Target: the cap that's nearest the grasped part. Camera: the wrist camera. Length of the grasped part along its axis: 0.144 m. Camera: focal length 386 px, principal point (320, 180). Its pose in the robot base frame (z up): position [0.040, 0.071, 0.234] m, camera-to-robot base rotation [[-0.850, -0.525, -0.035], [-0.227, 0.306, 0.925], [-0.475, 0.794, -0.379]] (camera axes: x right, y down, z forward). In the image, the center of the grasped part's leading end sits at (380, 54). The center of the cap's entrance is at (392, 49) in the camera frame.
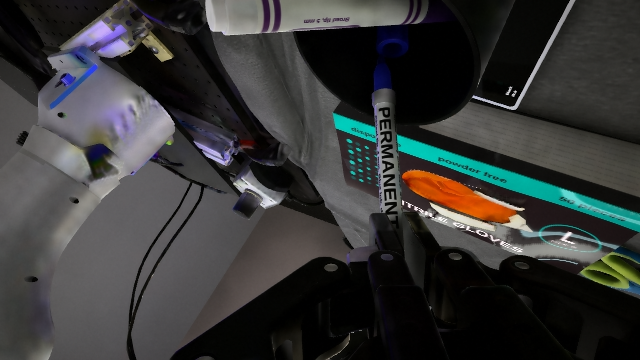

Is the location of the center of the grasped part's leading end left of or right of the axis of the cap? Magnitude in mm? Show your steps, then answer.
Leading end at (380, 54), cap at (392, 49)
Gap along the axis ≈ 1.7 mm
Pushed straight in, it lands at (380, 51)
Its miss has a component of 11.5 px left
Scale that way ≈ 2.0 px/mm
Offset = 11.5 / 2.0 = 5.8 mm
So: 5.8 mm left
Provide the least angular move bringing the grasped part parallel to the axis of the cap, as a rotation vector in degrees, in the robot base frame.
[-2, 4, -1]
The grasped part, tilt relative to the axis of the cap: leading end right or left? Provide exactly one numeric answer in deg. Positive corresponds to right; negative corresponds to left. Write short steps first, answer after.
Leading end at (380, 54)
50 mm back along its center line: (386, 145)
If it were straight, that would be at (379, 145)
The difference has a component of 8.0 px right
At about 2.15 px/mm, that's 8.0 / 2.15 = 3.7 mm
Its tail end leans asin(3.7 / 50) = 4° that way, so its leading end points left
So: -4
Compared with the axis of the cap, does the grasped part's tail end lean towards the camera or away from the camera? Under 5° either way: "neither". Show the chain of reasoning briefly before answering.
Leading end at (380, 54)
50 mm back along its center line: (386, 145)
If it were straight, that would be at (379, 145)
The difference has a component of 0.1 px towards the camera
At about 0.81 px/mm, that's 0.1 / 0.81 = 0.1 mm
Its tail end leans asin(0.1 / 50) = 0° that way
So: neither
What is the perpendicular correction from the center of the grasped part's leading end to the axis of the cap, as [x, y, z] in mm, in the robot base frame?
[-4.2, -4.0, -1.9]
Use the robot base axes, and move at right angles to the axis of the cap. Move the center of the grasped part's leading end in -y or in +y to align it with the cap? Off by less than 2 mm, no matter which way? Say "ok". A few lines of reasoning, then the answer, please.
Move right ≈ 5.7 mm, along [-0.84, -0.37, -0.40]
Move away from the camera ≈ -2.0 mm, along [-0.32, 0.93, -0.19]
y: 5.7 × -0.37 + -2.0 × 0.93 = -4.0 mm
So: -y
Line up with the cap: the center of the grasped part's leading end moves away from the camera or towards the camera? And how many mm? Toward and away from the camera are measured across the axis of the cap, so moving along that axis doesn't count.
2.0 mm towards
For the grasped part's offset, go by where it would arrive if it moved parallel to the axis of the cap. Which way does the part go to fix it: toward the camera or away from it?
Toward the camera, 2.0 mm.
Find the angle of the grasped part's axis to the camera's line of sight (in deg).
55
